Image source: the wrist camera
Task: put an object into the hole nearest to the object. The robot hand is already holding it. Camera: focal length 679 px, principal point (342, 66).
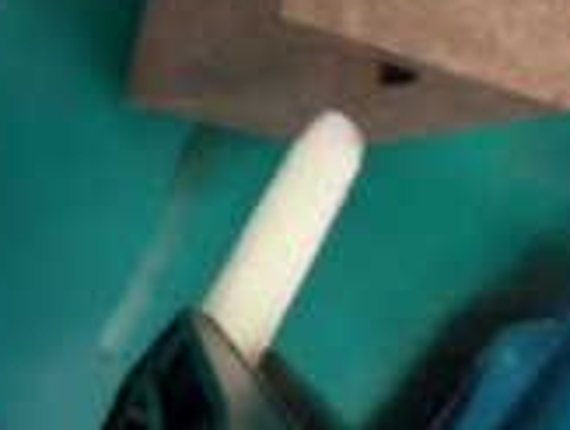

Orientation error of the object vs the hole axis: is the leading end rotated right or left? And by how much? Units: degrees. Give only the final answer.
right, 21°
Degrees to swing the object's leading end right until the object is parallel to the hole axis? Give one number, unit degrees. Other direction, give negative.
-21
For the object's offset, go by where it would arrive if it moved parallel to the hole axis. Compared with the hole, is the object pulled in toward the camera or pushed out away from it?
Pushed out
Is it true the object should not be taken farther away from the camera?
Yes
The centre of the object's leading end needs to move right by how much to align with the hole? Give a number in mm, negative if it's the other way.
+2
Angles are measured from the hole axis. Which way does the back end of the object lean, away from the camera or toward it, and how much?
Toward the camera, 5 degrees.
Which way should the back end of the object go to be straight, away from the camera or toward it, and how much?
Away from the camera, 5 degrees.
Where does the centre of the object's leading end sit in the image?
(344, 121)
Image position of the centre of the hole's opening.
(367, 70)
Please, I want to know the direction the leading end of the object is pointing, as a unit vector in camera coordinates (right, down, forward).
[0.47, -0.81, 0.34]
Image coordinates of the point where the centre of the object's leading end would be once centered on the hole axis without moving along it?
(361, 118)
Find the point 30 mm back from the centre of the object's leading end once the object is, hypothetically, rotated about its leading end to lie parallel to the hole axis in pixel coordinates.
(317, 334)
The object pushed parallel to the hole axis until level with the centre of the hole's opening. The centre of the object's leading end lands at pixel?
(350, 74)
